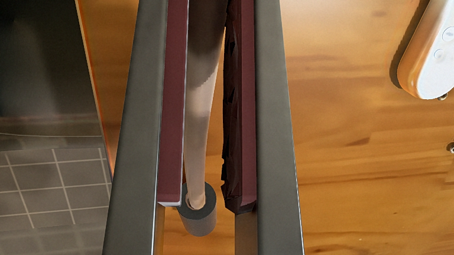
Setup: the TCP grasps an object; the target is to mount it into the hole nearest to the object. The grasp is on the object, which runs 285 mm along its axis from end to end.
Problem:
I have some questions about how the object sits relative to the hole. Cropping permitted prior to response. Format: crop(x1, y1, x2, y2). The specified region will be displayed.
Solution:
crop(150, 155, 250, 255)
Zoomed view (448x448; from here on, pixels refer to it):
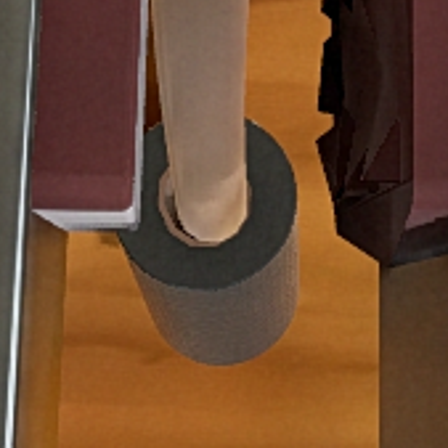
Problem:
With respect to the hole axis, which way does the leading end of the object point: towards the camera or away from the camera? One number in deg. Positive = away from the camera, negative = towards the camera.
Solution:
2
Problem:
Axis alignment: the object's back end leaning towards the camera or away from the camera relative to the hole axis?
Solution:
Towards
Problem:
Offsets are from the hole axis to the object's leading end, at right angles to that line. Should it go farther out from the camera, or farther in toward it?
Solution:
Farther out from the camera, 8.9 mm.
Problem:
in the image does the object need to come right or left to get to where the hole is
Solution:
left
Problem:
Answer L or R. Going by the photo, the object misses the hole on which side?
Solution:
R
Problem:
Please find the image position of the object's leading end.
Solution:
[211, 207]
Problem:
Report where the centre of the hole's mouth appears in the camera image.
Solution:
[204, 196]
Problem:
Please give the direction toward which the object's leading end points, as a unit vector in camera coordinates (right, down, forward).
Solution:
[-0.06, 0.45, 0.89]
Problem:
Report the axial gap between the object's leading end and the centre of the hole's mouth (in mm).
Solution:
24.7 mm
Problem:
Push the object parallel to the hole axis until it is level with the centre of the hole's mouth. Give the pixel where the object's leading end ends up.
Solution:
[221, 257]
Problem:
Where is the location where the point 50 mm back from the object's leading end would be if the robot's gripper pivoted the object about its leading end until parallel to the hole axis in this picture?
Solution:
[182, 60]
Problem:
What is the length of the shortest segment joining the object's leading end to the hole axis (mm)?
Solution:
9.0 mm
